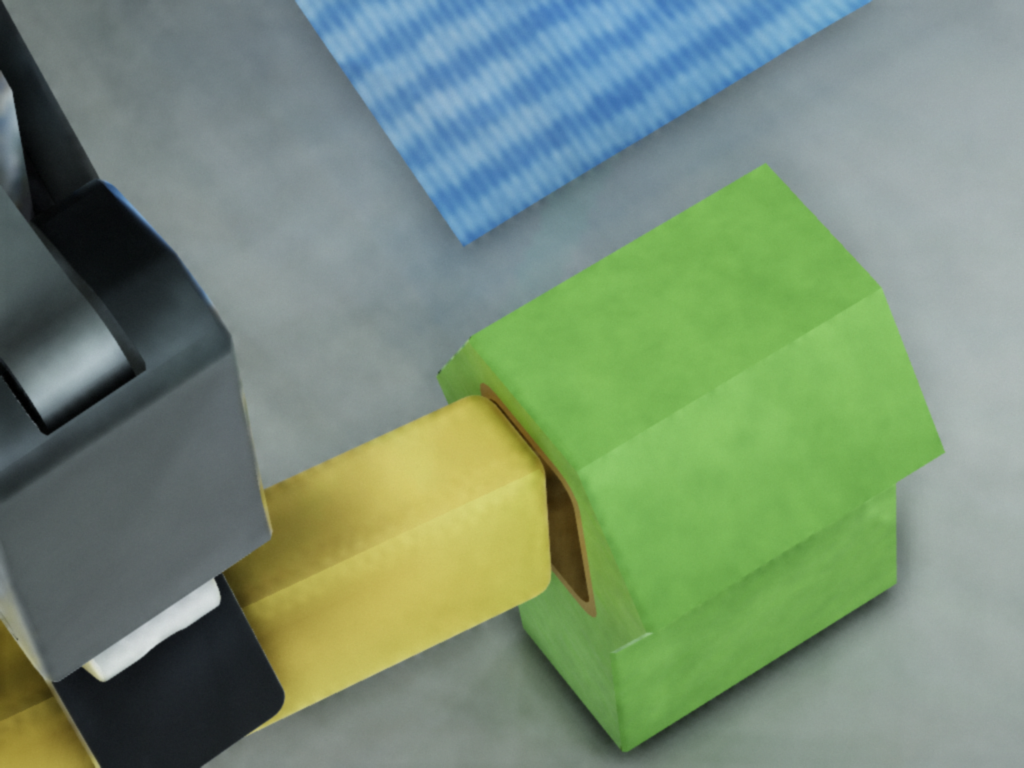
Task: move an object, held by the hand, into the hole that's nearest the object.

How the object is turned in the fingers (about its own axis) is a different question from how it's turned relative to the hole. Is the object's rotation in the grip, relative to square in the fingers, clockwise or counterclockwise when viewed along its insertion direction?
Clockwise
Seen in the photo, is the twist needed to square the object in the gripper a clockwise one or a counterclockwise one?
It's a counterclockwise twist.
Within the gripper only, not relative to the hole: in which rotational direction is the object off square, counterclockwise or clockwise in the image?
Clockwise
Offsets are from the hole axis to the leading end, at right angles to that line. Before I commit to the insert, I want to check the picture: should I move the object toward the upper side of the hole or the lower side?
Move it toward the lower side in the picture.
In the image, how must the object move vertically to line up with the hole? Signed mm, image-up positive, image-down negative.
-2.4 mm
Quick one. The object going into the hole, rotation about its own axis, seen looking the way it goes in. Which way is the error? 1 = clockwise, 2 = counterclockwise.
2
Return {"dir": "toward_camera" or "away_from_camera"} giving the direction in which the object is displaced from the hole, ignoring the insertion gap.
{"dir": "toward_camera"}
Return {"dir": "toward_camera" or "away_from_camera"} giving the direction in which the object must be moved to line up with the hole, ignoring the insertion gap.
{"dir": "away_from_camera"}
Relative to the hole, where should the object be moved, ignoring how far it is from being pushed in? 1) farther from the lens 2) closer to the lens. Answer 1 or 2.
1
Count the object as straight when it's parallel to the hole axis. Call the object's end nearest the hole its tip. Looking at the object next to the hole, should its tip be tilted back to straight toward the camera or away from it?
Its tip should be tilted back toward the camera.
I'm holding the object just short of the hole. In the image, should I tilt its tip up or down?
Up
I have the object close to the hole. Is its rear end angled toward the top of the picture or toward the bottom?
Top
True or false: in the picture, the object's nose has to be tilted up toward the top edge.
True
